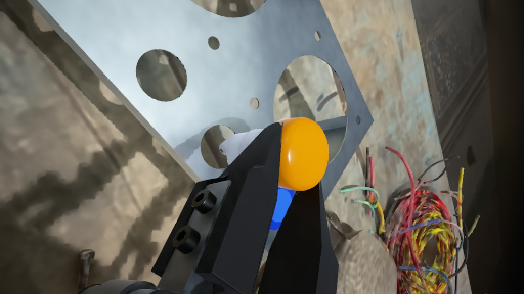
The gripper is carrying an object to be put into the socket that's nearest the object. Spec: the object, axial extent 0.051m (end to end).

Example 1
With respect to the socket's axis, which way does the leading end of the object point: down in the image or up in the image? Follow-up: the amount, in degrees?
down, 0.4 deg
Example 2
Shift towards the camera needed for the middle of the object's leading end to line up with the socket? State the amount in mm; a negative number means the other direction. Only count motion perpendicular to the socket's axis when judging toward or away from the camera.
6
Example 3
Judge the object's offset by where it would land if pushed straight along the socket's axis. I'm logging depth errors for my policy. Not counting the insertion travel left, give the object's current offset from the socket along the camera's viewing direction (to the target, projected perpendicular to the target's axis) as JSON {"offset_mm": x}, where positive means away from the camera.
{"offset_mm": 6}
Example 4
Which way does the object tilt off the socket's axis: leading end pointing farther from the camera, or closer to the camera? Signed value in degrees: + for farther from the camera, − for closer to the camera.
-1.1
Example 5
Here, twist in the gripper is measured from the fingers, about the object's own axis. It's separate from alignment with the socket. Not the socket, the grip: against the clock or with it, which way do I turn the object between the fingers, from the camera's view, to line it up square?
against
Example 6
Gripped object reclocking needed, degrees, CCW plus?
+12.4°
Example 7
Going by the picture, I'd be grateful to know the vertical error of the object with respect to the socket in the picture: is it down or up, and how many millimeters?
Down, 2 mm
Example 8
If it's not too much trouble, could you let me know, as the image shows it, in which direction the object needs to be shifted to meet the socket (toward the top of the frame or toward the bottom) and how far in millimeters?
Toward the top of the frame, 2 mm
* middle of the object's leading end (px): (231, 151)
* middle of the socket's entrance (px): (220, 146)
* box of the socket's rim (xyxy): [200, 124, 239, 169]
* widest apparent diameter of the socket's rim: 45 px
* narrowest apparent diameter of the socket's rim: 39 px
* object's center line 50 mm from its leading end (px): (311, 154)
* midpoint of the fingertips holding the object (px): (296, 148)
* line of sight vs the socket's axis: 31.7 deg
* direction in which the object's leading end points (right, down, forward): [-0.66, -0.01, 0.75]
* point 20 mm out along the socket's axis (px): (245, 147)
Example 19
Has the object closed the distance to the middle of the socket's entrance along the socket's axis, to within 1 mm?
yes
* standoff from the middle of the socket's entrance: 0 mm
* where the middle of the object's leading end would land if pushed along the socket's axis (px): (230, 151)
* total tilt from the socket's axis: 1.2 deg
